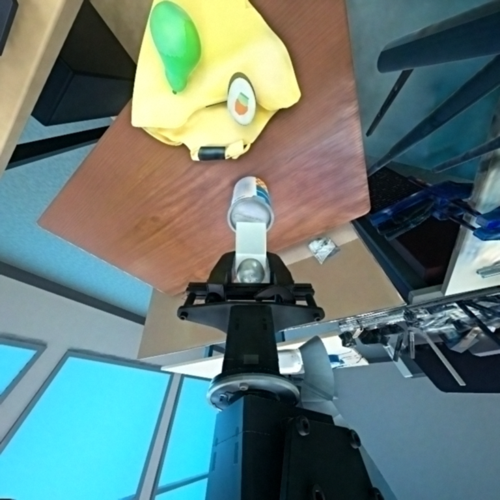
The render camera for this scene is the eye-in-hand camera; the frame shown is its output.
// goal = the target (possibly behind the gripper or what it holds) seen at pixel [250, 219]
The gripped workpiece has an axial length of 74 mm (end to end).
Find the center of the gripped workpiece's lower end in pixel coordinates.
(250, 235)
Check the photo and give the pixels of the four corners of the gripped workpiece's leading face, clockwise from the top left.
(236, 221), (266, 222), (263, 247), (236, 246)
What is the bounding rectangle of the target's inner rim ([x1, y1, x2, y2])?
[229, 200, 271, 235]
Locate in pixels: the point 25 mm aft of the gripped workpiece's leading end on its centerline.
(250, 247)
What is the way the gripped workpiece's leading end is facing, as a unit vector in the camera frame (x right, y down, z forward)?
[0.00, -0.61, 0.79]
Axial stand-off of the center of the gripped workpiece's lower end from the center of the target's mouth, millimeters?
Hard to tell at this size: about 26 to 50 mm. A closer look would help.
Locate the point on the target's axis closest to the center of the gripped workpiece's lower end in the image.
(250, 237)
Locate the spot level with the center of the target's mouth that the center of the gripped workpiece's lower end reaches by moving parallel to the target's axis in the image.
(250, 218)
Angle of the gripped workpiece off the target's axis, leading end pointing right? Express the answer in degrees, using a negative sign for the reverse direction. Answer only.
0
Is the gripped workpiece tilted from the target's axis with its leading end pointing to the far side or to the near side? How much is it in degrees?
far side, 7°
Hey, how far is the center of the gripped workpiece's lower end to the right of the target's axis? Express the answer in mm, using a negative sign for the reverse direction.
0.4
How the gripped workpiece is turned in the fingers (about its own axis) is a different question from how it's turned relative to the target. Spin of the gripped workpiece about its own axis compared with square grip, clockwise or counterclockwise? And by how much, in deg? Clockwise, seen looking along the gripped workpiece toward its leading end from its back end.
clockwise, 2°
